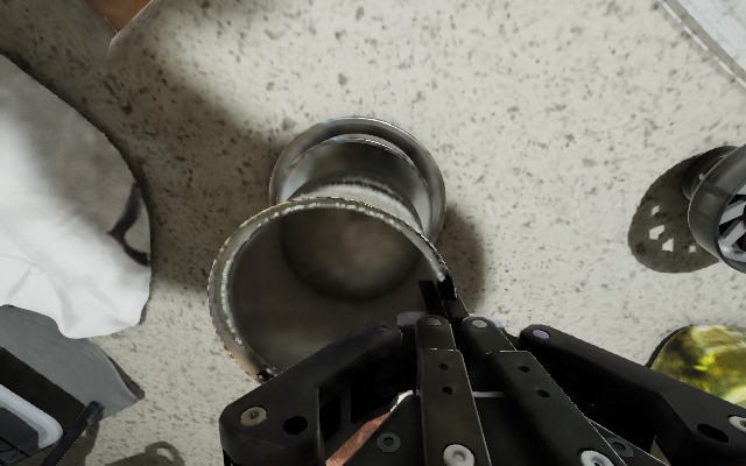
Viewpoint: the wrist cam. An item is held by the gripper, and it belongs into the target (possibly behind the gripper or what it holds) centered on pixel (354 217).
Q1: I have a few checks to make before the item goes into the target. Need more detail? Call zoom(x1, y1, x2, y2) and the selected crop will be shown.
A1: zoom(190, 80, 500, 390)
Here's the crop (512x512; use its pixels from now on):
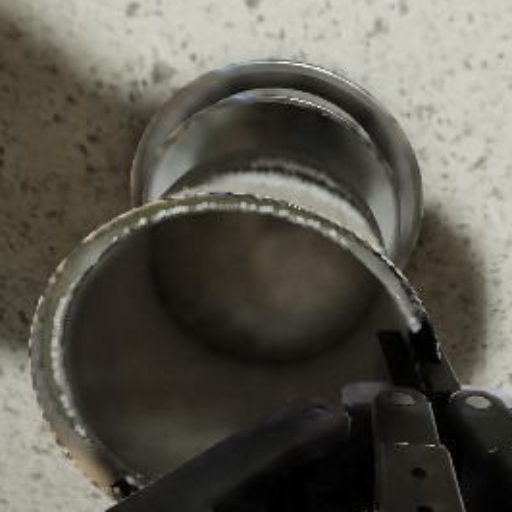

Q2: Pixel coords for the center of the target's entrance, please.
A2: (271,225)

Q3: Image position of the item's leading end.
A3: (265,262)

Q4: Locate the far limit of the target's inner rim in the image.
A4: (249,325)

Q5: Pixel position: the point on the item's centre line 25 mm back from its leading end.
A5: (258,292)

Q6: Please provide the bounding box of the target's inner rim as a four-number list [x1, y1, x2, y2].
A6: [148, 101, 396, 328]

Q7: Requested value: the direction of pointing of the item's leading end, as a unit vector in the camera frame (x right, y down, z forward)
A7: [0.04, -0.38, 0.92]

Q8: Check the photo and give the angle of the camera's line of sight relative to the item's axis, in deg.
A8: 24°

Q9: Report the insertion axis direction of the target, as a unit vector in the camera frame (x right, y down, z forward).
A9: [0.05, -0.47, 0.88]

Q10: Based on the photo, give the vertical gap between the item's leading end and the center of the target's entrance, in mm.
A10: 33 mm

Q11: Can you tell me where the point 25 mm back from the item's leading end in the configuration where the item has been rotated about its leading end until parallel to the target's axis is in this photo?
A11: (258,298)

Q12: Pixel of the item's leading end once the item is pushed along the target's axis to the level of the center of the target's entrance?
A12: (273,225)

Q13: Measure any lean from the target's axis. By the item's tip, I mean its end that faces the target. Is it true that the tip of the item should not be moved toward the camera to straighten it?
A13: No

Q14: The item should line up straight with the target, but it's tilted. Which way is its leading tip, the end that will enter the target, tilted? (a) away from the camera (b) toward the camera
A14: a

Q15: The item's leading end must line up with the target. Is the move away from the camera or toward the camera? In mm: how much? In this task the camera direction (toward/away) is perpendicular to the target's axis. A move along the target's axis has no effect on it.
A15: away, 1 mm
